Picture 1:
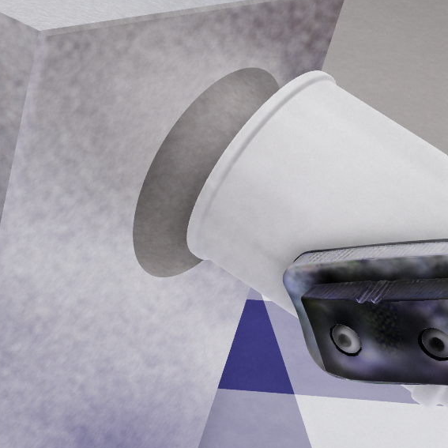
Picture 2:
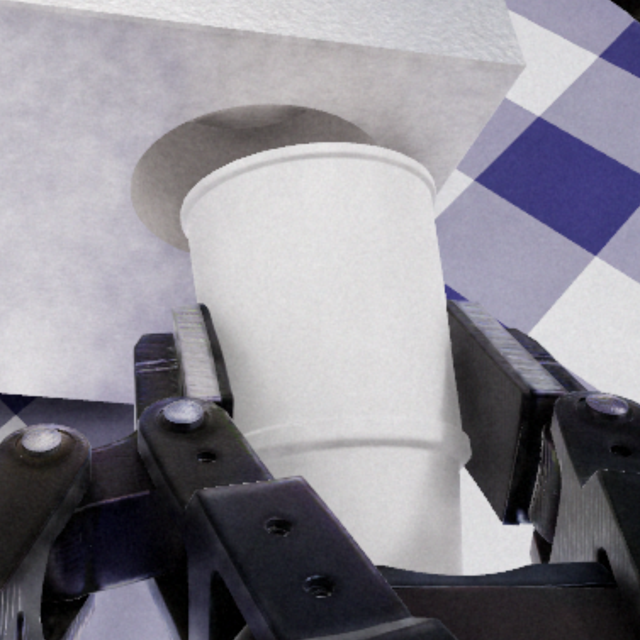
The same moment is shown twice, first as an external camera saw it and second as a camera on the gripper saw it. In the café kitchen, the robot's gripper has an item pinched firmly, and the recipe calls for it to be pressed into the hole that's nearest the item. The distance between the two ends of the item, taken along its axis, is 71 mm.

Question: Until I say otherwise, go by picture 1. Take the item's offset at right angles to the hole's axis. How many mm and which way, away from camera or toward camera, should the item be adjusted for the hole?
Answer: 6 mm toward the camera.
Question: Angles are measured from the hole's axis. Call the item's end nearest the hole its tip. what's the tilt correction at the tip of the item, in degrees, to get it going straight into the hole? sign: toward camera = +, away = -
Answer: -7.3°
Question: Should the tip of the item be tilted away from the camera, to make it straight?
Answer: Yes
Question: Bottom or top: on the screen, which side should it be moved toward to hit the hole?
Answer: bottom
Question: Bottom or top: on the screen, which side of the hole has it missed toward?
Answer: top
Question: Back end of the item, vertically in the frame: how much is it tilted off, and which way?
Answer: 6.7°, down
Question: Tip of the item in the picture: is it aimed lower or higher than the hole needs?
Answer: higher
